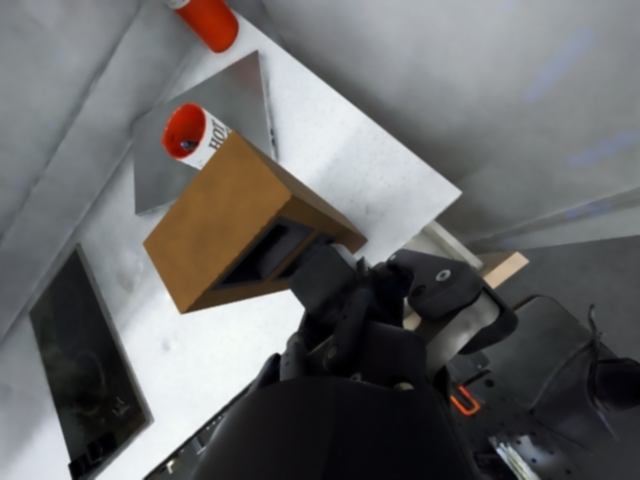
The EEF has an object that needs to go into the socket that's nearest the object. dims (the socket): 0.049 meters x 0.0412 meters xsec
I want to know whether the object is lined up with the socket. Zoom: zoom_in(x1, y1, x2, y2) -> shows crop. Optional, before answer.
zoom_in(260, 200, 370, 310)
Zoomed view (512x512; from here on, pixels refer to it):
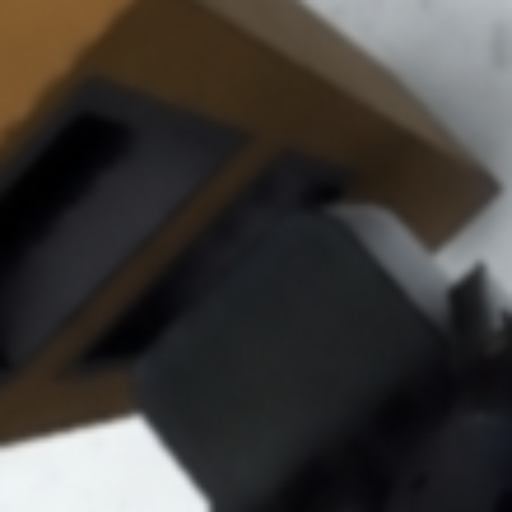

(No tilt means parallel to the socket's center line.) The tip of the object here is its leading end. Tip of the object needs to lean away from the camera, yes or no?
Yes

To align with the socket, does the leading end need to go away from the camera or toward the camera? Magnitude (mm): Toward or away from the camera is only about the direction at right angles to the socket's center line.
Unclear from this view: somewhere between 3 mm away and 16 mm away. I'd look again from closer, or from another side.

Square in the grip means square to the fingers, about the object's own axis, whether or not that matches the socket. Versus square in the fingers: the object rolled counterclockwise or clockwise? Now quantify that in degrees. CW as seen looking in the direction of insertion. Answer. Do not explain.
0 degrees

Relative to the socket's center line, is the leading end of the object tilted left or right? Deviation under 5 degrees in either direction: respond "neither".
neither

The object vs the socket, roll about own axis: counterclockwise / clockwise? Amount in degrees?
2 degrees counterclockwise
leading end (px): (250, 275)
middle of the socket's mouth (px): (221, 270)
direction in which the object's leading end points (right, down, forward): [-0.64, -0.74, 0.23]

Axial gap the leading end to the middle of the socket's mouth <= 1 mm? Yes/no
no
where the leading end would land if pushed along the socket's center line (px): (228, 249)
